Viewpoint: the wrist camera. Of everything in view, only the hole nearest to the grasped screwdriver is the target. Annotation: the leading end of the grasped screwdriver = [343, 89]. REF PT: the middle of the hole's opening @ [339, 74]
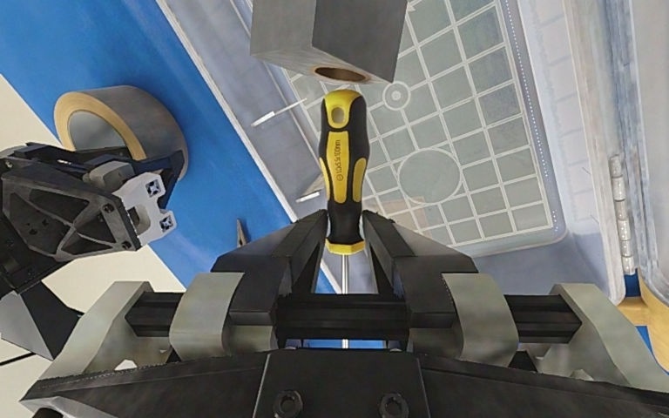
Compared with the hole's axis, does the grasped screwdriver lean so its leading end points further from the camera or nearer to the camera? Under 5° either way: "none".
none
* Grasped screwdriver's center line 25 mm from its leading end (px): [343, 139]
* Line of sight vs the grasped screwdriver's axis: 79°
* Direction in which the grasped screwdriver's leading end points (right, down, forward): [-0.01, -0.98, -0.21]
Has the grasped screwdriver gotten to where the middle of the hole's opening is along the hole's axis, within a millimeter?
No
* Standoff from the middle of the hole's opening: 6.9 mm
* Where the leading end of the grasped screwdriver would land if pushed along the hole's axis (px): [345, 75]
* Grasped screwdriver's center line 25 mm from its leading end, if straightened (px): [336, 139]
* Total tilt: 9°
